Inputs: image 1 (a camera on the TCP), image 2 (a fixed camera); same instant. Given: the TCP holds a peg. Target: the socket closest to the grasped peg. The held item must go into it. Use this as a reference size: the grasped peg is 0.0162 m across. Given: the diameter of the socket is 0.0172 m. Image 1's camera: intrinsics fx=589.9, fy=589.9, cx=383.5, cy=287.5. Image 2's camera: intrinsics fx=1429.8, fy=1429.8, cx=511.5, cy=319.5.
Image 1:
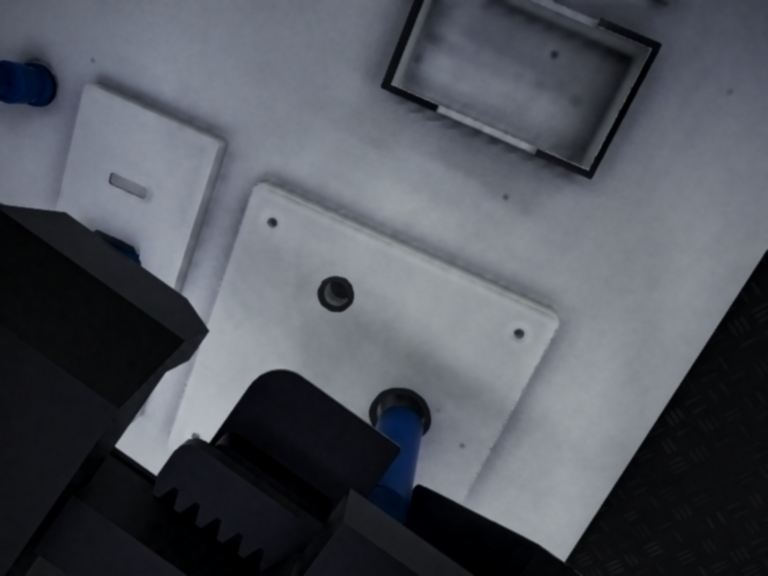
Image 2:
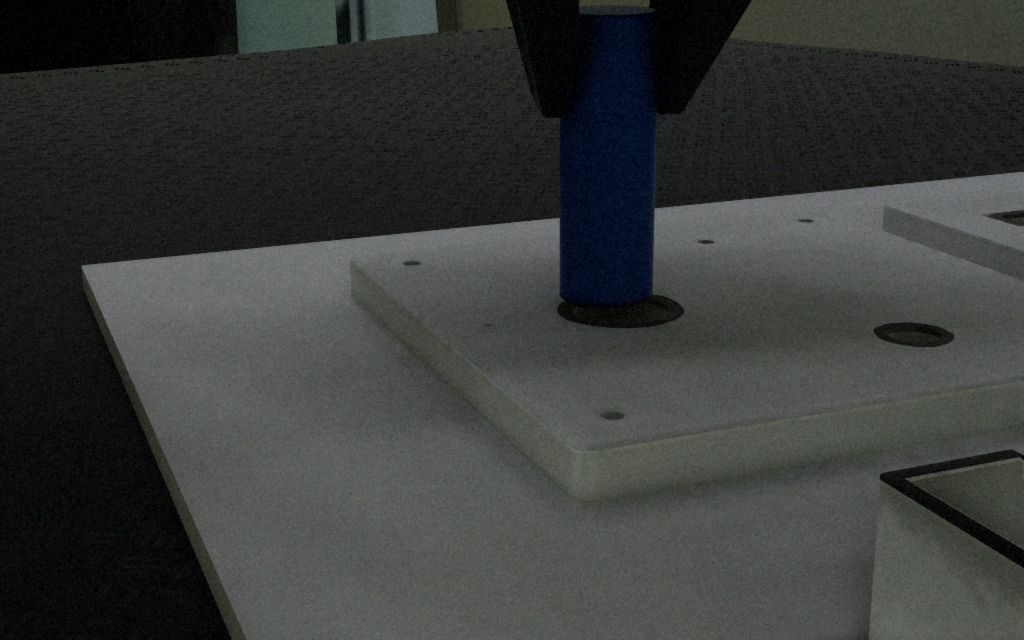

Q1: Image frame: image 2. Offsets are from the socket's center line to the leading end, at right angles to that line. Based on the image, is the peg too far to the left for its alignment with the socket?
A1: Yes
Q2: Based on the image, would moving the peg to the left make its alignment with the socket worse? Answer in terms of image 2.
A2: Yes
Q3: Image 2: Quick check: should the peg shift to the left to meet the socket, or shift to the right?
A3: It should shift to the right.
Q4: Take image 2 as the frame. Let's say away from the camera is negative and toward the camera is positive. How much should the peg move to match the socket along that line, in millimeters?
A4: +1.8 mm
